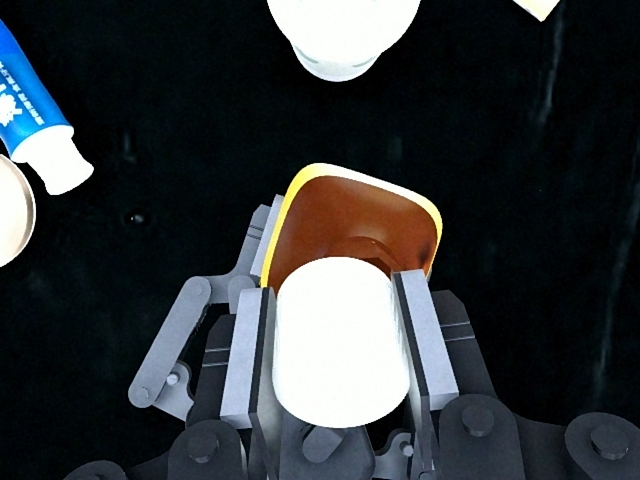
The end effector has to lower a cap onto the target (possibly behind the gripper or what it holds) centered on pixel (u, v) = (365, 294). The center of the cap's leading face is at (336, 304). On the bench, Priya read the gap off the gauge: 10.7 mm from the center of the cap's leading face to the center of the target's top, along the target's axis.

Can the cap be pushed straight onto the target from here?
No. Tilt the cap's tail end 27.0° toward the top of the picture, pivoting on its leading end. Shift the cap 8 mm right. Then push it straight on.
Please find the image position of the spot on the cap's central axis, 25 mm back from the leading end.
(342, 384)
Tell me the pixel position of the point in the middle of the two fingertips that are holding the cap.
(337, 327)
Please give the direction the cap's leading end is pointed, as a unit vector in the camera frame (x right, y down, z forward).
[-0.02, -0.57, 0.82]
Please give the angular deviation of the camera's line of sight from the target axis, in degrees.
13.8°
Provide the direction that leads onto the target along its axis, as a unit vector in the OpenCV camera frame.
[-0.01, -0.13, 0.99]
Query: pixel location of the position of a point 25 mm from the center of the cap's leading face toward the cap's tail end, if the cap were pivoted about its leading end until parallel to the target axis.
(340, 335)
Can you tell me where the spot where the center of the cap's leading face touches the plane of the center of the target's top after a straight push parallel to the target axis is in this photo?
(335, 294)
